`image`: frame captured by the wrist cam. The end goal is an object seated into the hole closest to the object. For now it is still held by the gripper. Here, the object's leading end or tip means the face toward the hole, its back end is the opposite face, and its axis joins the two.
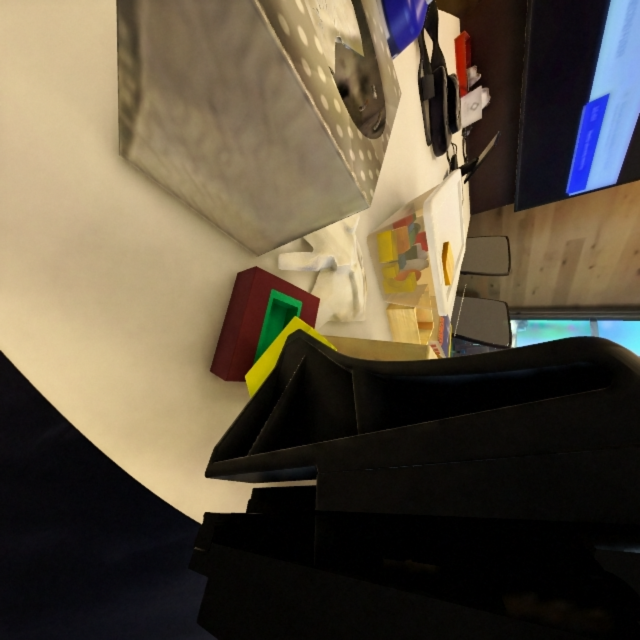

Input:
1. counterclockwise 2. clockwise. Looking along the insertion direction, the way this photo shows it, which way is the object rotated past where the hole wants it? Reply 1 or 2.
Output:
2

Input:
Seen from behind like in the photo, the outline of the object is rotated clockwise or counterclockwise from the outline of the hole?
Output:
clockwise

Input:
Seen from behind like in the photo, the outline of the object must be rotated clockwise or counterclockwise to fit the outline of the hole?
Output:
counterclockwise

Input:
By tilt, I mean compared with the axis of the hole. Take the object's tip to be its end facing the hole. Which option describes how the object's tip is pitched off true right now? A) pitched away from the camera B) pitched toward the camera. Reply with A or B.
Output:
A

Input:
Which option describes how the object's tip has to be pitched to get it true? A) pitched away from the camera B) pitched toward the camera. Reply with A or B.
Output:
B

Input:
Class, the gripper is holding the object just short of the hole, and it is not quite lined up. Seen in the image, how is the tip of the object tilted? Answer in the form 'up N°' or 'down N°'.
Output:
up 19°

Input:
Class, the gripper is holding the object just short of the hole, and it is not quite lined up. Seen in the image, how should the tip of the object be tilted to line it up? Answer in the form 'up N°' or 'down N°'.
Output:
down 19°

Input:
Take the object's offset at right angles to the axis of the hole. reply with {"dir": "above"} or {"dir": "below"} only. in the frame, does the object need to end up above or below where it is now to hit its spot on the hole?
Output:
{"dir": "above"}

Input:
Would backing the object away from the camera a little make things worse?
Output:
No

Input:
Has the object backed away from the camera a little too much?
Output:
No
